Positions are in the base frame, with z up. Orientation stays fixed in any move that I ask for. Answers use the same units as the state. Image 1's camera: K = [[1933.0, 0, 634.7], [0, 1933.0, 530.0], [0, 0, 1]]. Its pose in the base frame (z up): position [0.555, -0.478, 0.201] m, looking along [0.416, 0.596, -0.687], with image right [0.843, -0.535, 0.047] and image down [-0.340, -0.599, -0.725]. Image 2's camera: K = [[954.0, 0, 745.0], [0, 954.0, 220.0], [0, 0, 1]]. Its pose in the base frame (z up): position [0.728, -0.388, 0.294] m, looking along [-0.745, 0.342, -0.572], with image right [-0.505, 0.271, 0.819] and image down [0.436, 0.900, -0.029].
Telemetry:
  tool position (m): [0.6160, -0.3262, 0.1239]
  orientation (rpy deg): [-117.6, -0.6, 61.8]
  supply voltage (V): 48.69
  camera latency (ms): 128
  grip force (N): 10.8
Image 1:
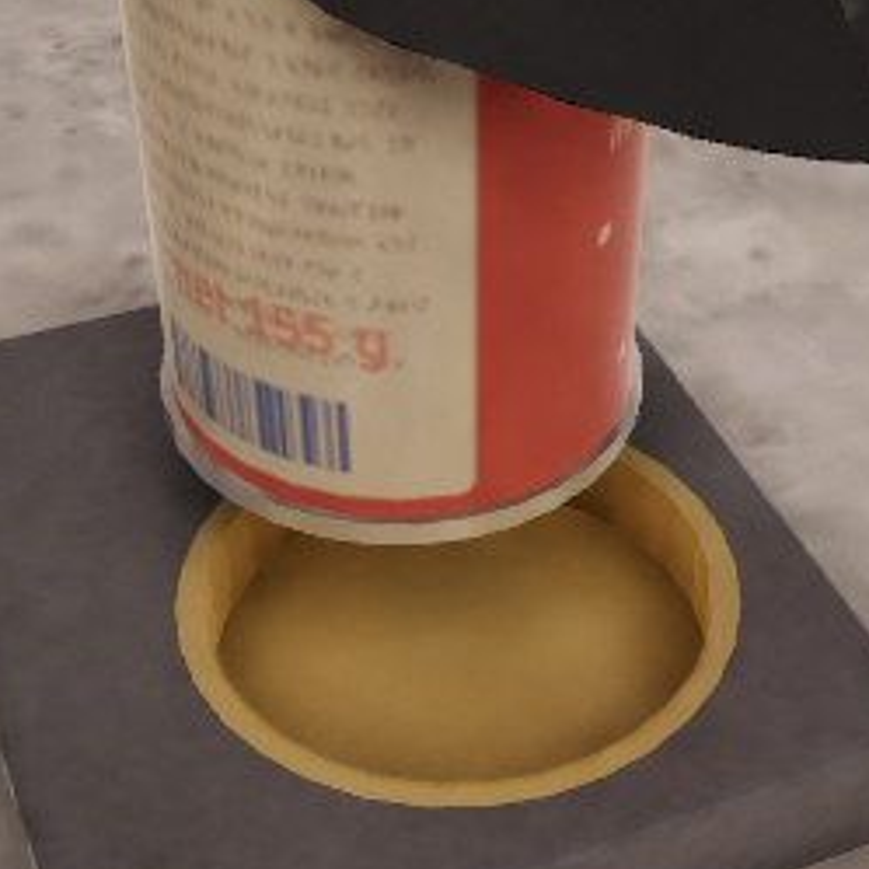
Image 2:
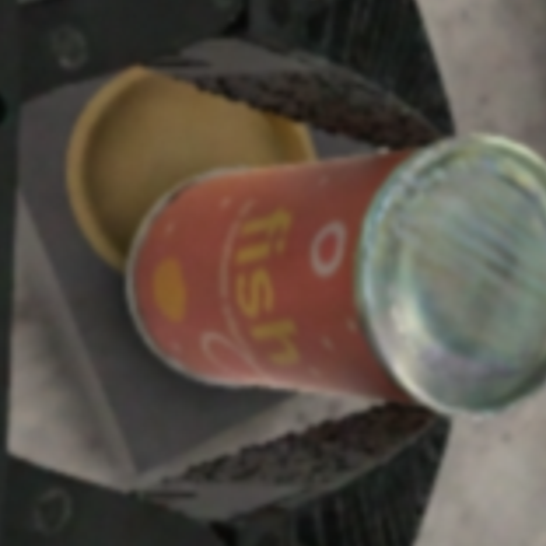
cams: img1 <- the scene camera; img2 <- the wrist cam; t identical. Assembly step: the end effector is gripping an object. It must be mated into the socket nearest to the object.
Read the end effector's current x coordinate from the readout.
0.6160
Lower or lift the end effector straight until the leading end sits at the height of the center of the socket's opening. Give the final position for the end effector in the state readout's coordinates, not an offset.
[0.6160, -0.3262, 0.1161]
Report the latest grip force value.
10.8 N
